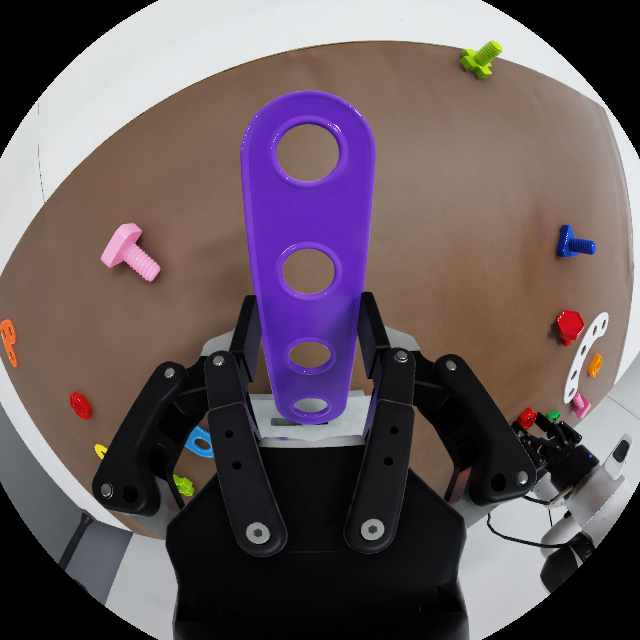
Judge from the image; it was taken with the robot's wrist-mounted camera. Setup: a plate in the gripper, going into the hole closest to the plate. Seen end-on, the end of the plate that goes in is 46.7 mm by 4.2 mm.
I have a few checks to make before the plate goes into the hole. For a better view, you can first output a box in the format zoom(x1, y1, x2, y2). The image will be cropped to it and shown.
zoom(220, 200, 490, 470)
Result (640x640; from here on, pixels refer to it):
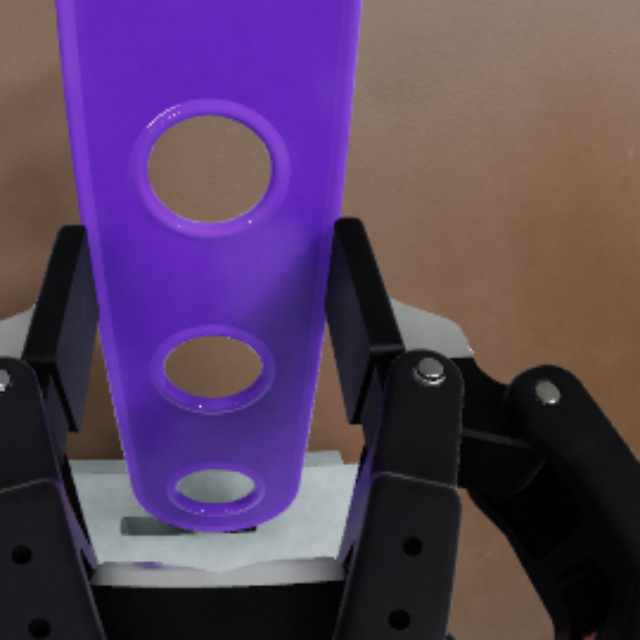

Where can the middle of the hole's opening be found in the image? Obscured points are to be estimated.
(188, 525)

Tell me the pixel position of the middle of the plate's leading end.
(216, 528)

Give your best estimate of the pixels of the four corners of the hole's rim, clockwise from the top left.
(120, 516), (256, 513), (258, 532), (119, 535)

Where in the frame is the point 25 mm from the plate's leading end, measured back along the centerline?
(215, 489)

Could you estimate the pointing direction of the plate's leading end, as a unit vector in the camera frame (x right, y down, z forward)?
[-0.02, 0.80, 0.60]

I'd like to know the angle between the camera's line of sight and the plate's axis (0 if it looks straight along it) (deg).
29 deg

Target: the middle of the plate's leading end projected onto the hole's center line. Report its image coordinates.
(185, 511)

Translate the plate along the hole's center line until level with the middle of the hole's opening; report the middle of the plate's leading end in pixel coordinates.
(217, 541)

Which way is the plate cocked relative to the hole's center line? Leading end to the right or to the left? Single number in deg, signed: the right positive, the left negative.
-2

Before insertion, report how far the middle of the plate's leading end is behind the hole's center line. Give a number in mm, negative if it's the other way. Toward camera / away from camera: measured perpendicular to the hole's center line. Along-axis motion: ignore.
-7.8

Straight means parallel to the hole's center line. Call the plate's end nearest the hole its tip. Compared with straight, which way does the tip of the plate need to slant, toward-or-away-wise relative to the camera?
Away from the camera

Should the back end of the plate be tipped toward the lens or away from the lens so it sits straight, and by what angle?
Toward the lens, 4°

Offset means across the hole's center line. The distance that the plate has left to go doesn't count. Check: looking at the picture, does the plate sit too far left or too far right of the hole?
Too far right

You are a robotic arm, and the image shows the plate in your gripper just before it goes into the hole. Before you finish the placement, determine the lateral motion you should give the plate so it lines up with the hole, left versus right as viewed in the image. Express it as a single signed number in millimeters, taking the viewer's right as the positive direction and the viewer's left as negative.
-9.8 mm
